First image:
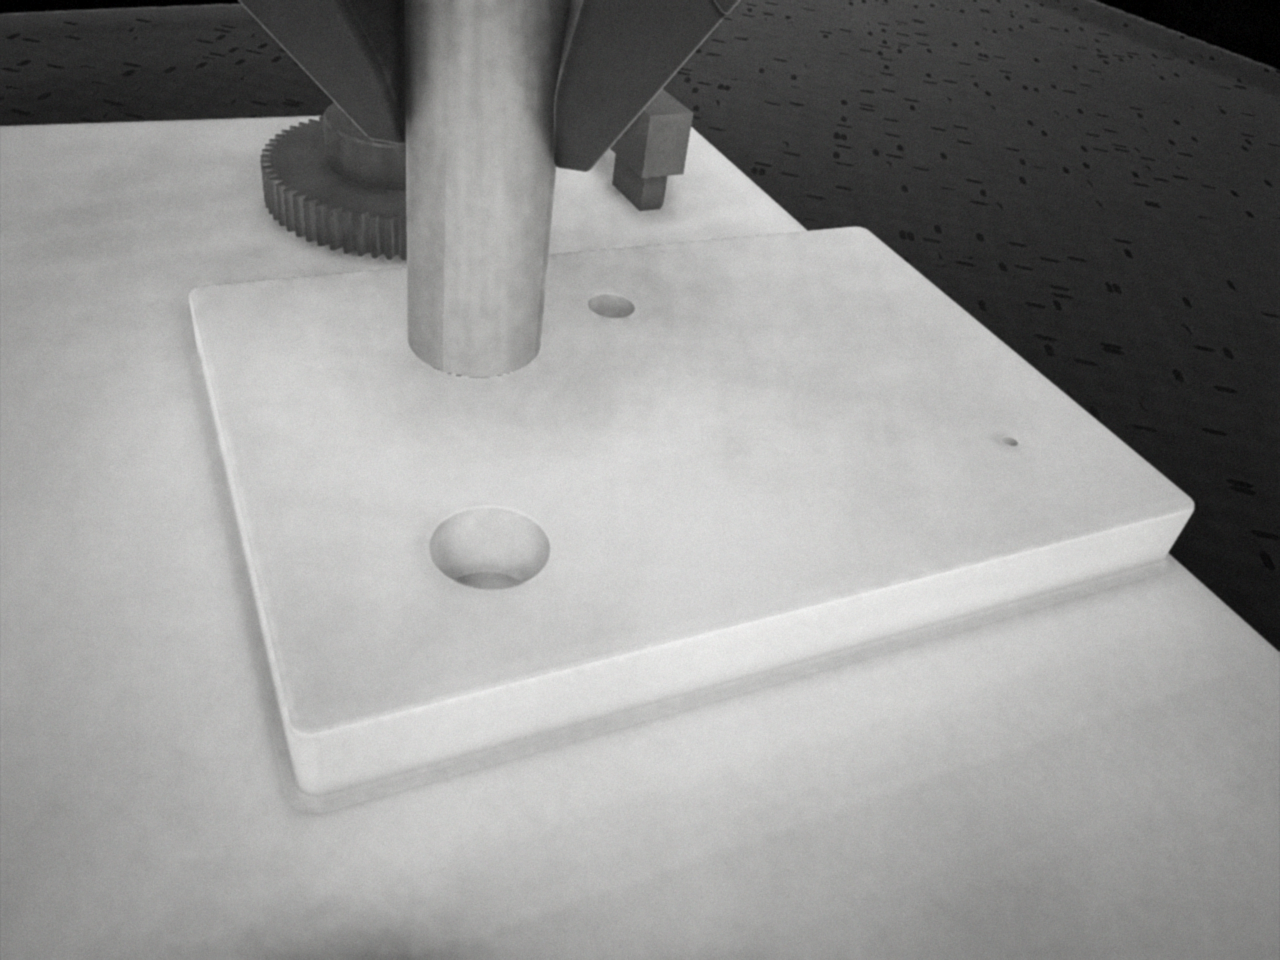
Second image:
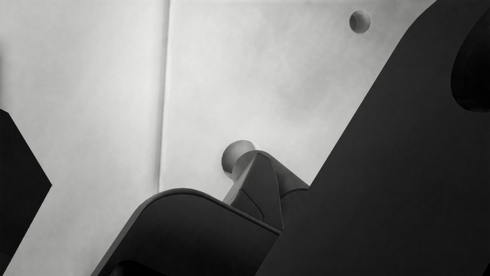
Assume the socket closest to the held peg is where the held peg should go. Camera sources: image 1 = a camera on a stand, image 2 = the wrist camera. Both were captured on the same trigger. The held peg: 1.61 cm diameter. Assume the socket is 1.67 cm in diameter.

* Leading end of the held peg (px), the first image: x=474, y=342
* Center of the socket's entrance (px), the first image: x=490, y=545
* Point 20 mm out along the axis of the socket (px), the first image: x=496, y=433
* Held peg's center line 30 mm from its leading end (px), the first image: x=484, y=100
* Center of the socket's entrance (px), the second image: x=242, y=160
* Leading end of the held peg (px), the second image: x=255, y=173
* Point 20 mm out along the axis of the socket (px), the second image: x=253, y=171
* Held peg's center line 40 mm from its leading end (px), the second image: x=289, y=209
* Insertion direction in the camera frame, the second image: [-0.21, -0.15, 0.97]
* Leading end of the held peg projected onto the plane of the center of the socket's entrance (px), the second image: x=236, y=155
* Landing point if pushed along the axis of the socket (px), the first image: x=468, y=538

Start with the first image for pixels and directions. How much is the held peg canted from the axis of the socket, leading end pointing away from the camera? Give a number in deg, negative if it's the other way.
+1.0

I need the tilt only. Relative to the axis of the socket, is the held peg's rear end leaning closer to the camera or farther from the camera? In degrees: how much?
Closer, 1.0°

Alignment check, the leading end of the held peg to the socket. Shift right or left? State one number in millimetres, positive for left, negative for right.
-3.2

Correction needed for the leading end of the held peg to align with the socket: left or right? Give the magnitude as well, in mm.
Right, 3.2 mm

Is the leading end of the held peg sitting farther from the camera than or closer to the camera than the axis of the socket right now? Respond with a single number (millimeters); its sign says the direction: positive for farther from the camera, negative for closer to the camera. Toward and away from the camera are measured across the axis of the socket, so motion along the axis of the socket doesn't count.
+1.2

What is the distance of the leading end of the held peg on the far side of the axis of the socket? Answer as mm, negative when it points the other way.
+1.2
